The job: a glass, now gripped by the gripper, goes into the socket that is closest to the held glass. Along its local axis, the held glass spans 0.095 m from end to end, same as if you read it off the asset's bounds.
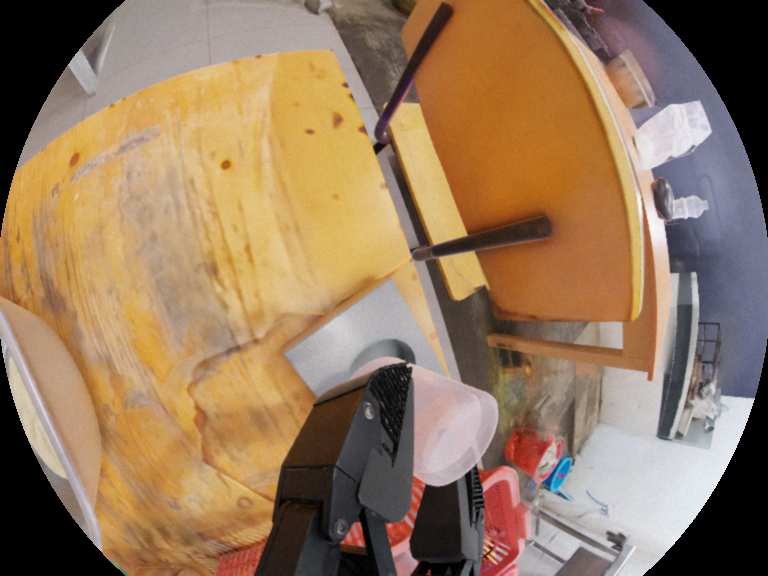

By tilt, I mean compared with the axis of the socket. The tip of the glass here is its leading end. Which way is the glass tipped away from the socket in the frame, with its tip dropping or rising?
dropping

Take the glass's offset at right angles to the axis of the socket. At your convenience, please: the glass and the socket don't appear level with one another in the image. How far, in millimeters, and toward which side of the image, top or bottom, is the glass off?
Toward the bottom, 6.4 mm

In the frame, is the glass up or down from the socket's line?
It's down from the line in the frame.

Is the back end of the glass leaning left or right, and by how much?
Right, 4°

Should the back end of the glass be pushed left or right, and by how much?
Left, 4°

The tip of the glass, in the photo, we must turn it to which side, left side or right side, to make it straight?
right

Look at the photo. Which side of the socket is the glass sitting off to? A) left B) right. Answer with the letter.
A
